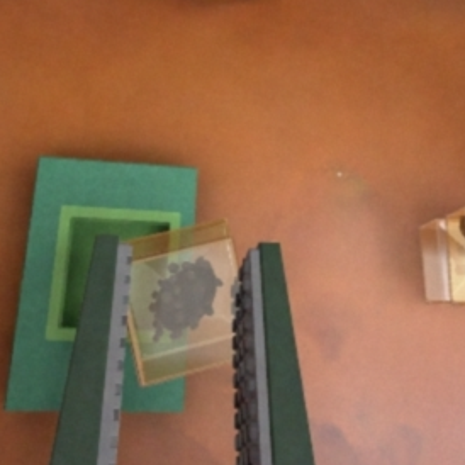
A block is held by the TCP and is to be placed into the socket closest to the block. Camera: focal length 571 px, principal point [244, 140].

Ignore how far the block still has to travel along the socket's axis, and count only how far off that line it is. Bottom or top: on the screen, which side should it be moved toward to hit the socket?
top
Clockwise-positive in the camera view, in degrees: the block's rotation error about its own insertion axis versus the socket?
-17°
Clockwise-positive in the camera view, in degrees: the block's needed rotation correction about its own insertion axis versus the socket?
17°
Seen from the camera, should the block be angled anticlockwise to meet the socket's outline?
No
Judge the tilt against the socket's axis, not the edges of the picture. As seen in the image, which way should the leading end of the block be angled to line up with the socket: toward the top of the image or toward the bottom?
bottom
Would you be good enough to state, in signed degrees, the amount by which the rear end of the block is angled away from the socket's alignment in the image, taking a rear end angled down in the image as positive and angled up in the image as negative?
+20°
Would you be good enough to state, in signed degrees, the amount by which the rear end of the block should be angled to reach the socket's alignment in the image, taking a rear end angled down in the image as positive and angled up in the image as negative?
-20°
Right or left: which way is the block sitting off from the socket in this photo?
right
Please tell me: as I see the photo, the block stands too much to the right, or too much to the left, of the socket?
Too much to the right
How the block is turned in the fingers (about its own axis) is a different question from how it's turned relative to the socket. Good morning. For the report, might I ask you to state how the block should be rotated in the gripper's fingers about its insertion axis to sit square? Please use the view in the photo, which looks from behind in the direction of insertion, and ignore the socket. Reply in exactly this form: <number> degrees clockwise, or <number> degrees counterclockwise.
16 degrees clockwise
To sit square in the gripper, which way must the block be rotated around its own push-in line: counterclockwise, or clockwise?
It must be rotated clockwise, by 16 degrees.
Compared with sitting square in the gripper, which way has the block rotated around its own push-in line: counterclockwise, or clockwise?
It has rotated counterclockwise, by 16 degrees.
